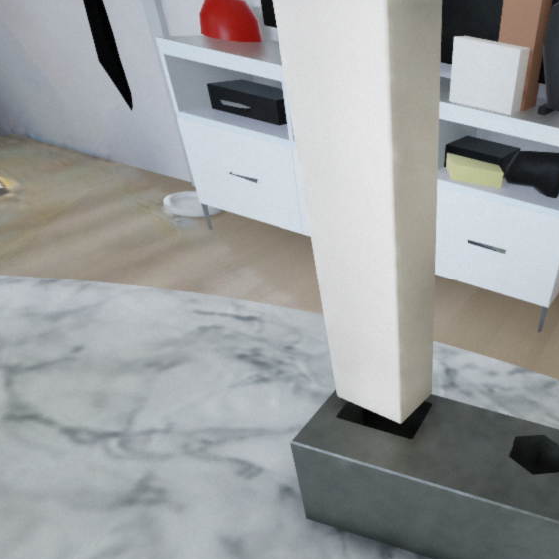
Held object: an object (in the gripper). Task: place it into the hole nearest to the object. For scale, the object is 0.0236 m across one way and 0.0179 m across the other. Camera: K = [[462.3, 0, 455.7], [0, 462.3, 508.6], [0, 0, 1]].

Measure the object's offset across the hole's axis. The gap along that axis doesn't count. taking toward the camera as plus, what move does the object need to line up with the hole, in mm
+4.1 mm
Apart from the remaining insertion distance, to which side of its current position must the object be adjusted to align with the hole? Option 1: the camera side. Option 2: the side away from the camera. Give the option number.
1
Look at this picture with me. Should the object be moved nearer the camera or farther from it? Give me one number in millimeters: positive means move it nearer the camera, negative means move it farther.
+4.1 mm
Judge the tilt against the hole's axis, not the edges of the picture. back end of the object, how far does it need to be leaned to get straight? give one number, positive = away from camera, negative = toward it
+2°
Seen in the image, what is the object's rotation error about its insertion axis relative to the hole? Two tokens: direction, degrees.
clockwise 12
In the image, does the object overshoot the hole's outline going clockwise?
Yes.
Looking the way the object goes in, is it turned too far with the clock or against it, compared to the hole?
With it
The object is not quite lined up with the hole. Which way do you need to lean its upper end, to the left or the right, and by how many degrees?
To the right, 3°
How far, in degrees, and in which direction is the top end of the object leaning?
3° to the left
